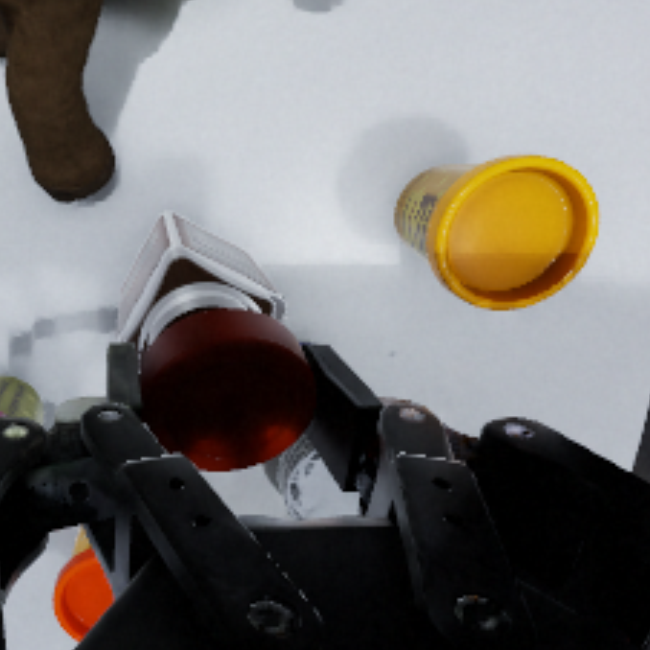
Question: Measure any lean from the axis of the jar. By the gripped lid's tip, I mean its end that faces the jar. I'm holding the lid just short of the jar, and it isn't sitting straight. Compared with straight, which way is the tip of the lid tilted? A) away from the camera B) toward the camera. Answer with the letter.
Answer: B
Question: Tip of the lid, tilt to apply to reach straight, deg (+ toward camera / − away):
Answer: -16.2°
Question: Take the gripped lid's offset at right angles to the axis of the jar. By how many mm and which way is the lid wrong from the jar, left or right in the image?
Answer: 1.6 mm right
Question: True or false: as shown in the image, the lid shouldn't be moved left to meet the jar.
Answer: False
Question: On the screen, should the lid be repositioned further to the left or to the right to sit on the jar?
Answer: It should be repositioned further to the left.
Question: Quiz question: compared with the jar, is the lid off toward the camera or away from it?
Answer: Away from it
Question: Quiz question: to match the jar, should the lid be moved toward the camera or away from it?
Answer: Toward it
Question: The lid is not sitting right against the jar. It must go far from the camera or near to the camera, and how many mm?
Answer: Near to the camera, by 1.5 mm.
